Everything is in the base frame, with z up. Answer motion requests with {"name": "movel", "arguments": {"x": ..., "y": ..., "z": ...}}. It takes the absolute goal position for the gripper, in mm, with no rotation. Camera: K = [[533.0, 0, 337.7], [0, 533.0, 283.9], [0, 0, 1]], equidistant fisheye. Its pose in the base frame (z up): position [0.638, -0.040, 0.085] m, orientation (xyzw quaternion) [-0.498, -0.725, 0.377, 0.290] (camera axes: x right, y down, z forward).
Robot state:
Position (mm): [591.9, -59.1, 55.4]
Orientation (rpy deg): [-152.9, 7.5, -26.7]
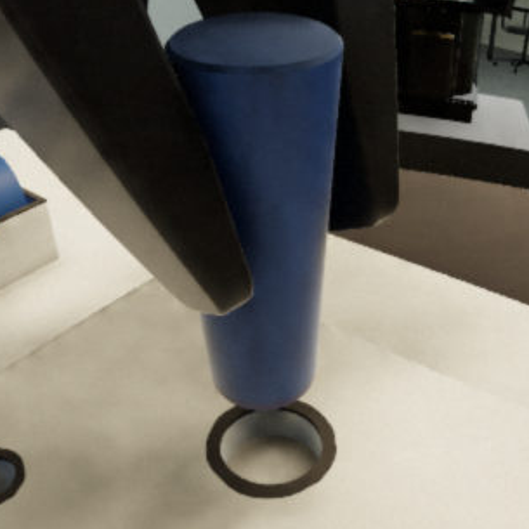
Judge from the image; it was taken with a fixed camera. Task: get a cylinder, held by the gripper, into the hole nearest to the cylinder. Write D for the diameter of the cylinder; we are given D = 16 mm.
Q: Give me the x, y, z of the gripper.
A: [591.9, -59.1, 55.4]
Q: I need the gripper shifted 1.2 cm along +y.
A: {"name": "movel", "arguments": {"x": 591.9, "y": -47.1, "z": 55.4}}
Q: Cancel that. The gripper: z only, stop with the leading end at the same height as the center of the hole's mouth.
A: {"name": "movel", "arguments": {"x": 591.9, "y": -59.1, "z": 39.6}}
